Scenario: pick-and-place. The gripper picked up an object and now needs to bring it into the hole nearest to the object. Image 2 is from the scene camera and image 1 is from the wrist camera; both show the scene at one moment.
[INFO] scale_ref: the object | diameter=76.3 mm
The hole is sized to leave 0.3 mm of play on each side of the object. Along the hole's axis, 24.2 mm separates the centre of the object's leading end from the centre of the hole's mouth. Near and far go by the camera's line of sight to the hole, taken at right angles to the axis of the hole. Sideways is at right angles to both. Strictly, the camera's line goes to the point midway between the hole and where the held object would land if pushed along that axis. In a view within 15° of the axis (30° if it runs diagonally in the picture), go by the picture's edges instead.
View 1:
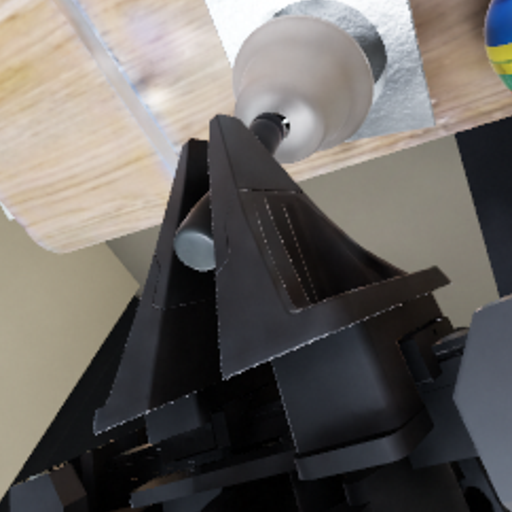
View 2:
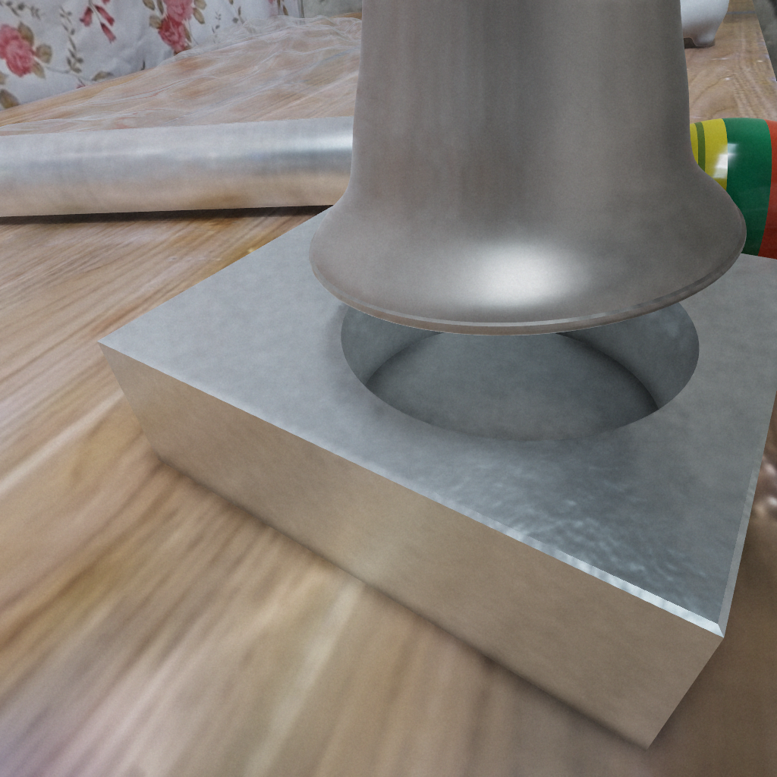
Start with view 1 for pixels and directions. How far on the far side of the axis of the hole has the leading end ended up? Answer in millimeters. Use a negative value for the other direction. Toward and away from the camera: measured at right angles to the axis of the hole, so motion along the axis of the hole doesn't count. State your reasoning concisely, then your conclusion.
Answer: View 1: leading end at (300, 86), hole at (318, 65)
View 2: leading end at (509, 228), hole at (509, 318)
Let g be the gap along the axis, d the offset away from view 1's camera, and s the offset to the right in view 1
s ≈ -4.2 mm
In view 1 it looks 13.7 mm out along the axis: 0.38 g + 0.93 d + 0.02 s = 13.7
In view 2 it looks 16.9 mm out along the axis: 0.84 g - 0.48 d + 0.25 s = 16.9
Solving: g = 24.2 mm, d = 4.9 mm
Final answer: 4.9
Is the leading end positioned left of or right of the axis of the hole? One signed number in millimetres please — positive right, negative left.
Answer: -4.2
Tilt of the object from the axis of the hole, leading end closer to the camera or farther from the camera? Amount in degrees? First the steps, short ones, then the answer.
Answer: Leading end at (300, 86)
50 mm back along its center line: (275, 126)
If it were straight, that would be at (278, 133)
The difference has a component of 4.5 px closer to the camera
At about 2.01 px/mm, that's 4.5 / 2.01 = 2.2 mm
Its rear end leans asin(2.2 / 50) = 3° that way, so its leading end points farther from the camera
Final answer: Farther, 3°
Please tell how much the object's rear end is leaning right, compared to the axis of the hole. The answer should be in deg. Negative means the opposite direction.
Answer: -3
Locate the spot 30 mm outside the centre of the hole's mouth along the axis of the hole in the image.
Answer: (309, 86)
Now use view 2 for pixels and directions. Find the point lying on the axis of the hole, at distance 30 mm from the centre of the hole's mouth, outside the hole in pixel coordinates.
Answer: (520, 185)
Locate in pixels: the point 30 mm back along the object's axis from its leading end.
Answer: (509, 43)
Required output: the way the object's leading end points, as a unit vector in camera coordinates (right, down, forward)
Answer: [0.14, 0.78, 0.61]
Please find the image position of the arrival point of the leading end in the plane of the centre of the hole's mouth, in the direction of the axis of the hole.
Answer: (501, 334)
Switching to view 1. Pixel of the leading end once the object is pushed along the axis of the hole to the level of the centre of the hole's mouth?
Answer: (308, 70)
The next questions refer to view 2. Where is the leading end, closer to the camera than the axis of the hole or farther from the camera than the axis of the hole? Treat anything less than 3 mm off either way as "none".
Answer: Closer
